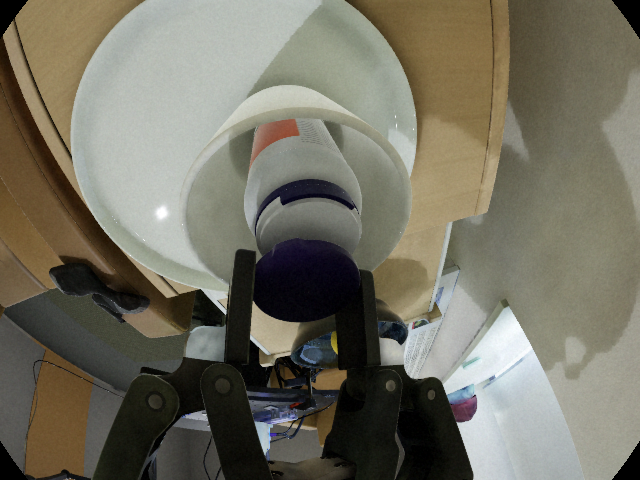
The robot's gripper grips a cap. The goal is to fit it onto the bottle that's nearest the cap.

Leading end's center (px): (304,281)
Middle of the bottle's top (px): (311,243)
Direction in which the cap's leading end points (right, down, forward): [-0.16, -0.61, 0.78]
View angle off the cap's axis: 47°
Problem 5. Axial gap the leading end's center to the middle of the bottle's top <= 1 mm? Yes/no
No
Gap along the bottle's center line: 7.9 mm
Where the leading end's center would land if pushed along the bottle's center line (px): (302,264)
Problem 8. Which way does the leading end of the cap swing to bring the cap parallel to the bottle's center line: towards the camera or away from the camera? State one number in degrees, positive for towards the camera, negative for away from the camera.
5
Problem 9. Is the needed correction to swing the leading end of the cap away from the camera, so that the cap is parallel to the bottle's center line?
No
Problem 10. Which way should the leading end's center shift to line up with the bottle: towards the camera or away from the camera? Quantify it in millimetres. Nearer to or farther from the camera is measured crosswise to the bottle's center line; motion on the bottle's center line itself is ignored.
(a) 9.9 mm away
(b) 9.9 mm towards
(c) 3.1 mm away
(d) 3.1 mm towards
b
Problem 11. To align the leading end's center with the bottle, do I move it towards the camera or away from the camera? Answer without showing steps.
Towards
